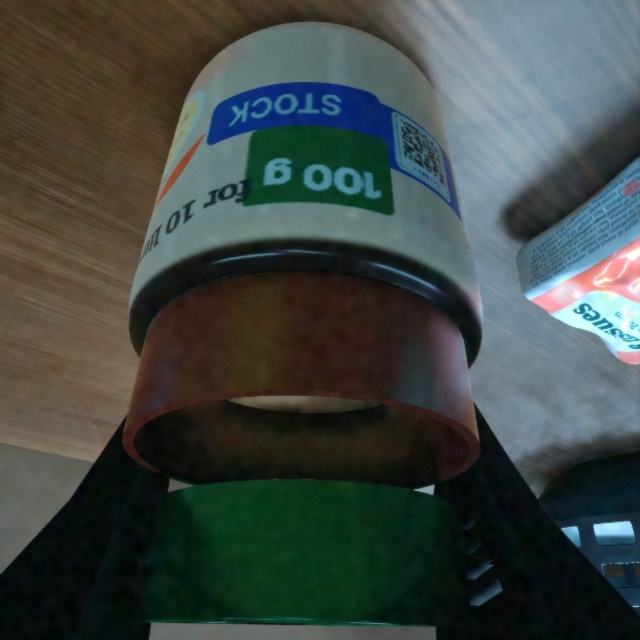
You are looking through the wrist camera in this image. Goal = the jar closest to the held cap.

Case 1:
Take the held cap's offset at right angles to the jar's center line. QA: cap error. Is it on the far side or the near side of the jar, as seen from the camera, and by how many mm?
Far side, 31.8 mm
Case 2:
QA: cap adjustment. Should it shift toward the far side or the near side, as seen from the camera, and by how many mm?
Near side, 31.8 mm
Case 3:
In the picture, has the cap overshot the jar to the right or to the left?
It has overshot to the right.
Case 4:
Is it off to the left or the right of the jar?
right
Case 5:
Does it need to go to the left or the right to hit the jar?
left
